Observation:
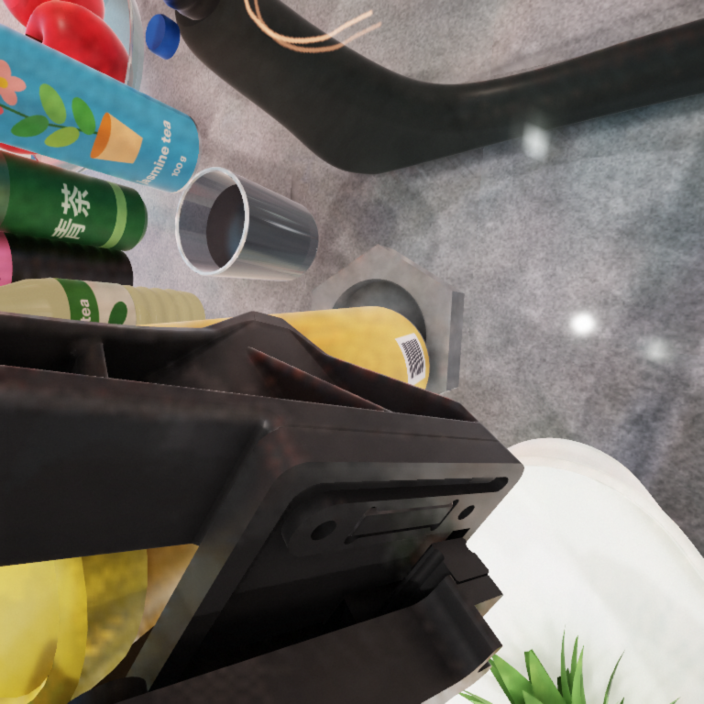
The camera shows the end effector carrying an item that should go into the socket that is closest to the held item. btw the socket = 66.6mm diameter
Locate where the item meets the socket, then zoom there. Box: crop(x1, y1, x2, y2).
crop(230, 220, 480, 470)
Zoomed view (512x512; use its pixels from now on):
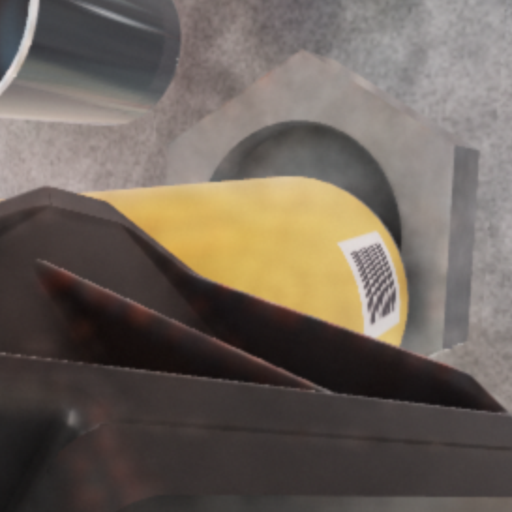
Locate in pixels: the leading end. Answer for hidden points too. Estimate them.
(294, 293)
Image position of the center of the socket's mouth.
(292, 237)
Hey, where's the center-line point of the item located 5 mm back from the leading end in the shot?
(288, 296)
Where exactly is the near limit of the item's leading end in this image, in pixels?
(408, 285)
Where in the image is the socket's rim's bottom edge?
(301, 354)
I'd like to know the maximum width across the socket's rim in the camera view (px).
233 px
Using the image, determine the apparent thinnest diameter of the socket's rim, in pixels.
204 px
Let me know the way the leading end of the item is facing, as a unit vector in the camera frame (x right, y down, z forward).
[0.41, -0.12, 0.91]
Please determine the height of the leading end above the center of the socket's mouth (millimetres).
6 mm
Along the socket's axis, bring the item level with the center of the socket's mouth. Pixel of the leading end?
(304, 292)
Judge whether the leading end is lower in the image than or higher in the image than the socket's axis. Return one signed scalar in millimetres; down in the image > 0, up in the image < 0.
16
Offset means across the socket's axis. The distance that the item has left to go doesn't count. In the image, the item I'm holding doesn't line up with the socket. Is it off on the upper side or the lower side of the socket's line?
lower
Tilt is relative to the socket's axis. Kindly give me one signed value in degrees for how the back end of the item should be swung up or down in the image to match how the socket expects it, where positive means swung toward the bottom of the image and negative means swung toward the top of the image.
-5°
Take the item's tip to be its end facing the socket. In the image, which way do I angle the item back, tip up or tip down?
Tip down
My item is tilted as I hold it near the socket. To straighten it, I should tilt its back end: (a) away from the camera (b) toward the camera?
a
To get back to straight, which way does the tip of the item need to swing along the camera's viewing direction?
Toward the camera
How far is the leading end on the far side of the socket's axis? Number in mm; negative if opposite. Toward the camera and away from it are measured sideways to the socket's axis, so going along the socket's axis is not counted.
-3
